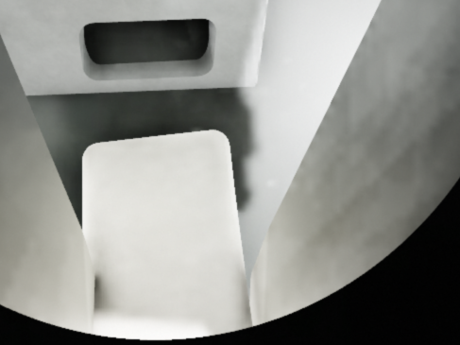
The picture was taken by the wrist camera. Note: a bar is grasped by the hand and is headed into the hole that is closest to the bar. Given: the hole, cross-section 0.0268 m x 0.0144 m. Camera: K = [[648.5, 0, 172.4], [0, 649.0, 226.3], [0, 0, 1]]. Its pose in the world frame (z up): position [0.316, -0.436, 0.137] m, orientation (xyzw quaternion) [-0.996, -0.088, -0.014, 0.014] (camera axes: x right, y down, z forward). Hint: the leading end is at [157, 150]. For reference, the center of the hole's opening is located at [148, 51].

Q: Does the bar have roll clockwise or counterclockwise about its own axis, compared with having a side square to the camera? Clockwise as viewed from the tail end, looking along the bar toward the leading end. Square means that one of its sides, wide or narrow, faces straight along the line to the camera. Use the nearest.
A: counterclockwise
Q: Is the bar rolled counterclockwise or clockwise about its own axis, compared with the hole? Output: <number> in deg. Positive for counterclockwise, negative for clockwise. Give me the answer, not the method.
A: 7
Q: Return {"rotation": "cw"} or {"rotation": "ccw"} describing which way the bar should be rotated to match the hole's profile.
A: {"rotation": "cw"}
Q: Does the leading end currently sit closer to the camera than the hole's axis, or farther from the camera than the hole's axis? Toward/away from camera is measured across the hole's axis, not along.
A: farther
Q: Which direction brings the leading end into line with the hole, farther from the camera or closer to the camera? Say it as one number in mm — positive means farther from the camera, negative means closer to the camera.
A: -2.2
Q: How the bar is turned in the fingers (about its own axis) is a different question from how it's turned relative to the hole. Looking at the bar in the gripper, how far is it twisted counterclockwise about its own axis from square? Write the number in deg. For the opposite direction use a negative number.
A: 7
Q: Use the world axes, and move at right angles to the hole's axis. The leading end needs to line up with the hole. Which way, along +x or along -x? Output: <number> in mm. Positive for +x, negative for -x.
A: -1.0
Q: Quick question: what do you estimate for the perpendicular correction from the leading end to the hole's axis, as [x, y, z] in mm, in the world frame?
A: [-1.0, 1.0, 1.8]
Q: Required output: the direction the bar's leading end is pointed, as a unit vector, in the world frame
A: [-0.21, 0.87, -0.44]
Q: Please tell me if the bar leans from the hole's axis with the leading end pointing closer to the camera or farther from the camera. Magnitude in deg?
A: 8° closer
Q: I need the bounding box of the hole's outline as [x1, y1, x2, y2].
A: [76, 18, 216, 81]
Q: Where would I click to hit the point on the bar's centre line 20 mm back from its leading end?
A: [164, 251]
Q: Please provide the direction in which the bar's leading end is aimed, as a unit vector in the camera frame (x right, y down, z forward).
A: [-0.07, -0.89, 0.46]
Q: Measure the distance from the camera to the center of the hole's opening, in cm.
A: 13.4 cm
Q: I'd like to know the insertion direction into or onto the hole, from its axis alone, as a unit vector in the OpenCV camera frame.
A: [-0.06, -0.82, 0.58]
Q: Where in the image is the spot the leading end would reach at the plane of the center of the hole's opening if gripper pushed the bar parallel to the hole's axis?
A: [151, 59]
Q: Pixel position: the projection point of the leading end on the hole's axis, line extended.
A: [152, 142]
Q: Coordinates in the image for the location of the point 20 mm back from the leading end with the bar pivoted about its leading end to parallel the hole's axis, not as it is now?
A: [162, 243]
